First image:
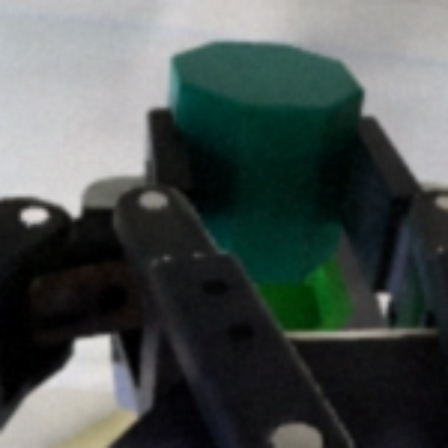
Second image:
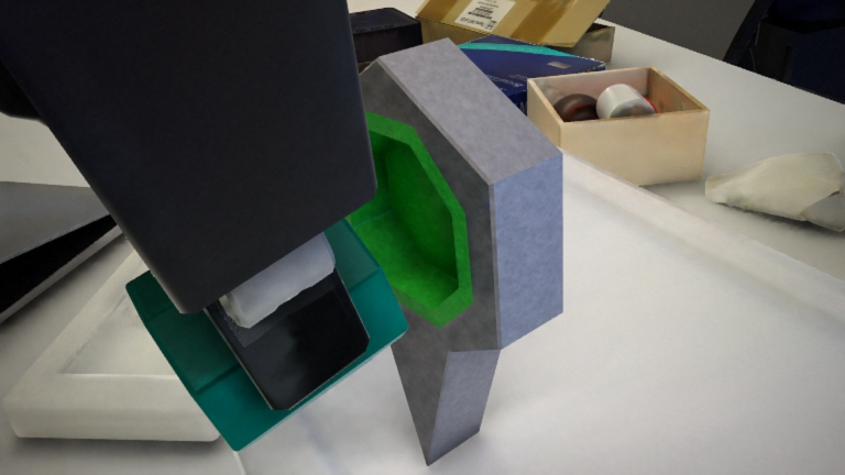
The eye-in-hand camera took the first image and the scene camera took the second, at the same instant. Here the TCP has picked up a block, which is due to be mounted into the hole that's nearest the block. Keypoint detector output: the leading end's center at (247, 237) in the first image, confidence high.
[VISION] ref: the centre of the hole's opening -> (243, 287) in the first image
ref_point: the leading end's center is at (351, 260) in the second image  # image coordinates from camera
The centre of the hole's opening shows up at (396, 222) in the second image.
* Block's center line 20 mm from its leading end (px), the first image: (257, 158)
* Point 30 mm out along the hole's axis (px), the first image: (251, 194)
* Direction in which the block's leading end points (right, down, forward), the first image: [-0.05, 0.91, 0.41]
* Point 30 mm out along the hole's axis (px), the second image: (273, 275)
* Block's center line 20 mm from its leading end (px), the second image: (271, 314)
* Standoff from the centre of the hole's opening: 11.8 mm
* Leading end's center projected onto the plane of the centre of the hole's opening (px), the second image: (396, 240)
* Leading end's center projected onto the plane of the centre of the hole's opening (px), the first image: (244, 271)
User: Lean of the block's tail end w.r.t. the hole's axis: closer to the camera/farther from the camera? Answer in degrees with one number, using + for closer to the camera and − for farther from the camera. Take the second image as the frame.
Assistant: -12
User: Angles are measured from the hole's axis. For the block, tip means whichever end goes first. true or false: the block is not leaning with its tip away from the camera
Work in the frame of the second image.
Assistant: true
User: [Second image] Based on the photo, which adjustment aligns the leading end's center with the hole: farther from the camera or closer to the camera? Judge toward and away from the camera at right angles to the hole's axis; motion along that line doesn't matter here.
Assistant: Closer
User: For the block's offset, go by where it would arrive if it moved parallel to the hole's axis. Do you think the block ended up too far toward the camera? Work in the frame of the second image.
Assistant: No
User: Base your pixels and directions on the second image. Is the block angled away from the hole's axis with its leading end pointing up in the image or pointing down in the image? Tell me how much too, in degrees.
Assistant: 10 degrees up
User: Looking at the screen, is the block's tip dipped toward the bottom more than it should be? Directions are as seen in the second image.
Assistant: No
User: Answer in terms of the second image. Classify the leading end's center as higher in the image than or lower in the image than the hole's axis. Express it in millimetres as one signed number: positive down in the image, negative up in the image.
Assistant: 3.6
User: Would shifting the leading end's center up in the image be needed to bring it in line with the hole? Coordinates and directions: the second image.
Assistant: Yes
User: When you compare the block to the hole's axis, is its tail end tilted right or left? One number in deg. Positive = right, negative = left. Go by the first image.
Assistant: 2
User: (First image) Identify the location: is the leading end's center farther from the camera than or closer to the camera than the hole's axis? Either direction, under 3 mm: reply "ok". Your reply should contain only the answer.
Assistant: Farther
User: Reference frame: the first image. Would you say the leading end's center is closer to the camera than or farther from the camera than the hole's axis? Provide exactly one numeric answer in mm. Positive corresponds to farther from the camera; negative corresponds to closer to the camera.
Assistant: 5.0
